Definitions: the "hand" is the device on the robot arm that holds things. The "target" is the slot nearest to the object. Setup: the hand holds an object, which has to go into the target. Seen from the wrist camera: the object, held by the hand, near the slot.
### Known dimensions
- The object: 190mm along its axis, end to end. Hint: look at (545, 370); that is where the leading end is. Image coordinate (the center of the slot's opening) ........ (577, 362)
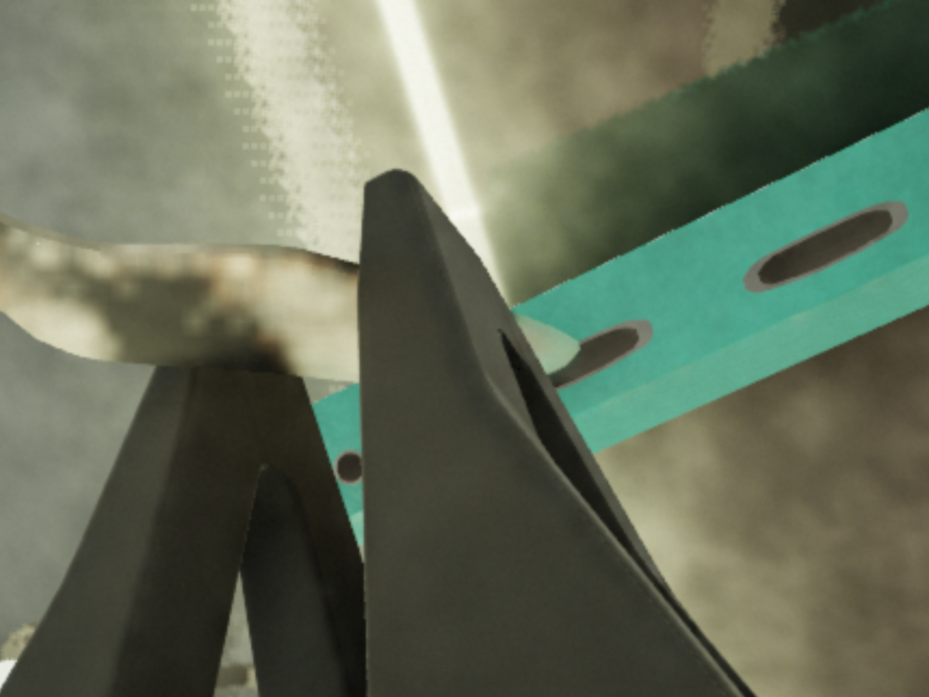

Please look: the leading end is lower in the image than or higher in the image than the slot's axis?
lower
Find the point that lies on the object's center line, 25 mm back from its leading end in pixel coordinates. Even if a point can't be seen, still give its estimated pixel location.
(470, 351)
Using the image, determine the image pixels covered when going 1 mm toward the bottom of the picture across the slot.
8.6
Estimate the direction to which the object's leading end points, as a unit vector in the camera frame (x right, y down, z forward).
[0.33, 0.05, 0.94]
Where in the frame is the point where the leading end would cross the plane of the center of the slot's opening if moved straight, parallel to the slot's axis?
(571, 376)
